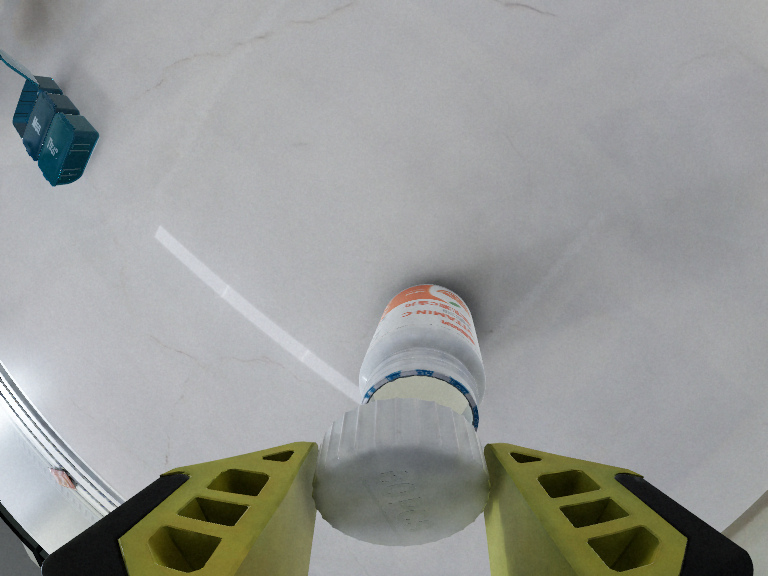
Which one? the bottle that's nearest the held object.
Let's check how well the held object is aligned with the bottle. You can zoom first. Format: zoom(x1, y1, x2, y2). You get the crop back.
zoom(170, 286, 460, 576)
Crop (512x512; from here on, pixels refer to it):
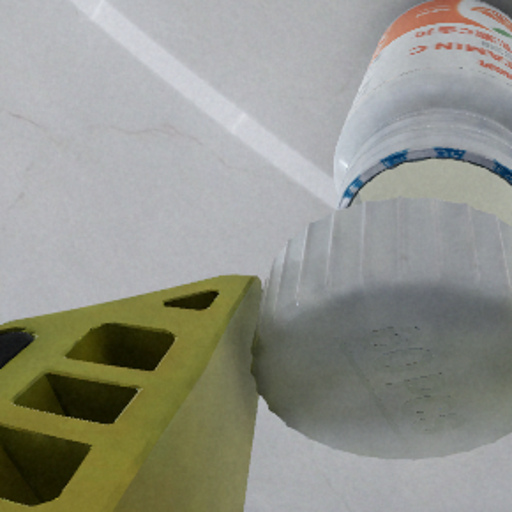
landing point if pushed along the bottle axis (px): (416, 243)
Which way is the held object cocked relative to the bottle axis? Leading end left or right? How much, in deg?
left, 7°
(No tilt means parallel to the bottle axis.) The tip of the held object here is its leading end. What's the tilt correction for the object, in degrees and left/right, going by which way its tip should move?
7° right
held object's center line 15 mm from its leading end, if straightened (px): (395, 380)
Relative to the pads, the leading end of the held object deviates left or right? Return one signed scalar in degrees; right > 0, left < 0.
-1
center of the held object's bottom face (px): (407, 306)
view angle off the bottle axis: 37°
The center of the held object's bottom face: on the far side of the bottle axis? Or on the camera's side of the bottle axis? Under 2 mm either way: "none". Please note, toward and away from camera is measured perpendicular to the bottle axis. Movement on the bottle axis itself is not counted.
none
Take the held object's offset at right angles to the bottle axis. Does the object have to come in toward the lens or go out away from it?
in
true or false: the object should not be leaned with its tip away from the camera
false
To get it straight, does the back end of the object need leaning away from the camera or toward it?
Toward the camera
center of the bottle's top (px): (439, 241)
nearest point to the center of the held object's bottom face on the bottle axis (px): (432, 304)
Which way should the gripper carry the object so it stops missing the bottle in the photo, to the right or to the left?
It should carry it to the right.
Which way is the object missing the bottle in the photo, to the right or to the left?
It's missing it to the left.
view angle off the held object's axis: 46°
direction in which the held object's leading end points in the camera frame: [0.02, -0.35, 0.94]
